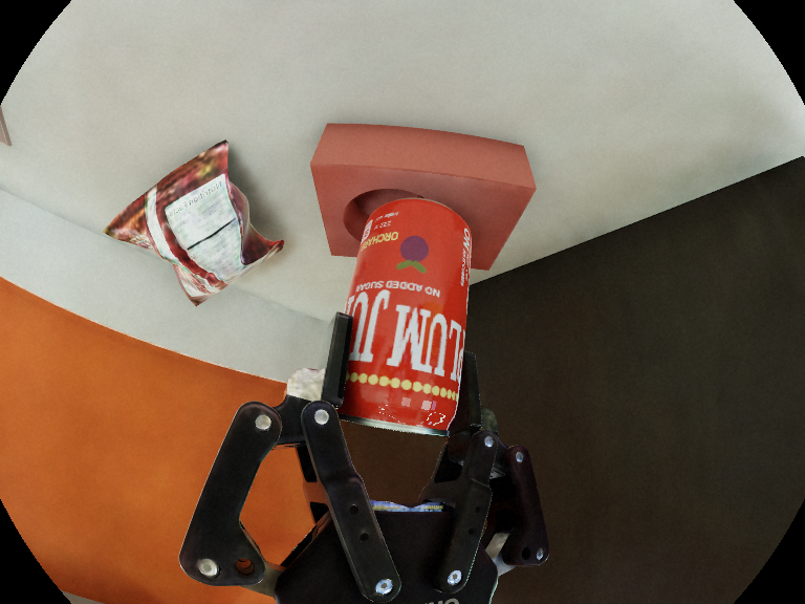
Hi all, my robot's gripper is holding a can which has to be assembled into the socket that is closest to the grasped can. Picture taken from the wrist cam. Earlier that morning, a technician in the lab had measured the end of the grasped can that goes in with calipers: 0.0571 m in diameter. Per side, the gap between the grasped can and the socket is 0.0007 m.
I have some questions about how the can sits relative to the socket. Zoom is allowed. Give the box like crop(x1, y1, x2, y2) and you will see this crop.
crop(120, 50, 570, 500)
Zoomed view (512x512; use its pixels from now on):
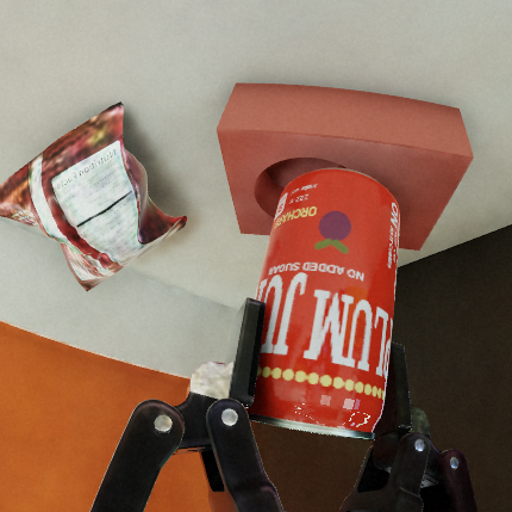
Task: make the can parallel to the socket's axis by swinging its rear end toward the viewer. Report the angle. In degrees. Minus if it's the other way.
+1.4
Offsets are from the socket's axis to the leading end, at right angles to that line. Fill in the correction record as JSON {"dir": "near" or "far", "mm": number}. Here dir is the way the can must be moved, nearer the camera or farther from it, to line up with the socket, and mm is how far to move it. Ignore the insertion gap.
{"dir": "far", "mm": 8.5}
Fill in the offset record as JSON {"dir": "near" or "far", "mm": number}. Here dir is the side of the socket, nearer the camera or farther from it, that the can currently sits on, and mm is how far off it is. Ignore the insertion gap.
{"dir": "near", "mm": 8.5}
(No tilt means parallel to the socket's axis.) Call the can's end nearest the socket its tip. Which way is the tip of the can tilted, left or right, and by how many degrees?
Right, 4.6 degrees
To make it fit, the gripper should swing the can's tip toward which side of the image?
Left
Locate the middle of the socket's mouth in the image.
[310, 197]
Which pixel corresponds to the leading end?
[341, 200]
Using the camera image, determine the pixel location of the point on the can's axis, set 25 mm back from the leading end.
[334, 245]
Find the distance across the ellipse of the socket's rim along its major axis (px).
114 px
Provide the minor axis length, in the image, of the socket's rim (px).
71 px
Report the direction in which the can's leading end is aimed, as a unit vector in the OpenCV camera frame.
[0.15, -0.91, 0.39]
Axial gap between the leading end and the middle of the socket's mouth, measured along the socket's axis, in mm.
7.1 mm
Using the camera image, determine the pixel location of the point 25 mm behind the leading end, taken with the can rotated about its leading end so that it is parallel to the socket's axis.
[338, 245]
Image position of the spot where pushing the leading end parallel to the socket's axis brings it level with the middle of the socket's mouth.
[341, 189]
